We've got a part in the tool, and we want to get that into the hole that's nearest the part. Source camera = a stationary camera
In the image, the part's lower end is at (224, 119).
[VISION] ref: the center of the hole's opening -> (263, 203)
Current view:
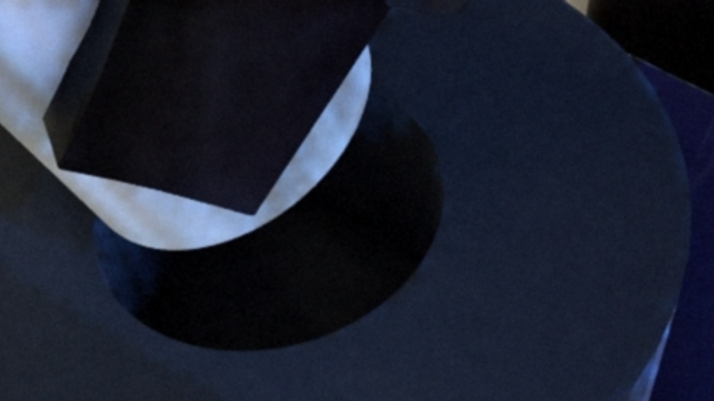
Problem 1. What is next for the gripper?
Swing the part's upper end 16 deg right, pivoting on its leading end. Move the part 2.4 mm right and 3.5 mm towards the camera. Then push it straight in.
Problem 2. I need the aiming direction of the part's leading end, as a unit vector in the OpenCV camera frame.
[0.45, 0.40, 0.80]
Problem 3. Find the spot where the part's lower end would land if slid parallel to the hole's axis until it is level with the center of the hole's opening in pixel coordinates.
(240, 187)
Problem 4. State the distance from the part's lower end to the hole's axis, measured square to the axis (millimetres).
4.2
